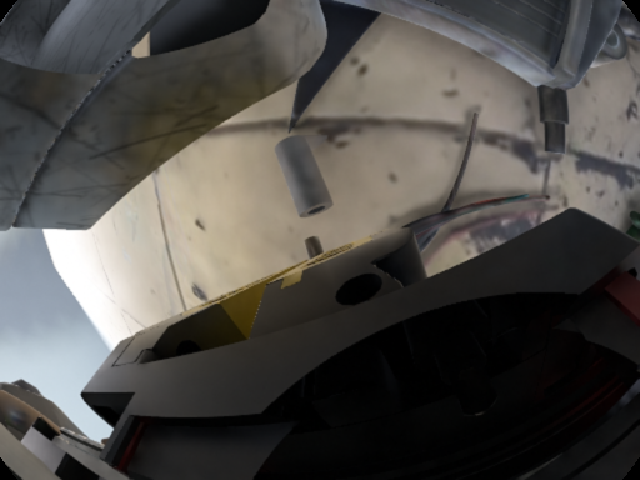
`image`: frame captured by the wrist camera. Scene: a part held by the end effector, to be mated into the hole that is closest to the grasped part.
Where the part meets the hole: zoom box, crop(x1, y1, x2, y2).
crop(260, 170, 390, 300)
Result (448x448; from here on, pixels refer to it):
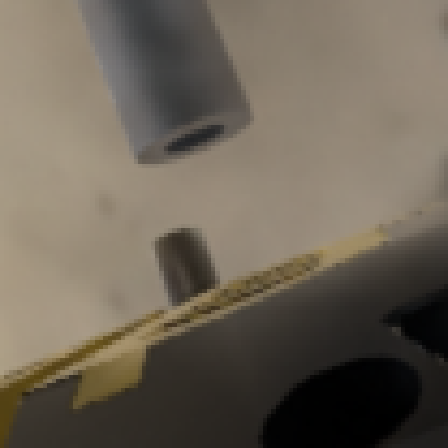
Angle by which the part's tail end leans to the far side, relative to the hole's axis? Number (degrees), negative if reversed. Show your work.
If it were straight, the part would be seen about 81° from end-on
It's seen about 72° from end-on
Its tail end leans 81 - 72 = 9° to the near side, so its leading end points to the far side
So: -9
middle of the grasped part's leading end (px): [176, 239]
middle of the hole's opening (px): [194, 139]
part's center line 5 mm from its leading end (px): [189, 277]
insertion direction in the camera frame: [-0.36, -0.92, 0.14]
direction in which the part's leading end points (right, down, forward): [-0.31, -0.90, 0.30]
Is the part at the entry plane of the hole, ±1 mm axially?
no
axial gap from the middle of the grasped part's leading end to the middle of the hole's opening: 10.9 mm
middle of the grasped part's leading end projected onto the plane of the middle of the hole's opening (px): [145, 157]
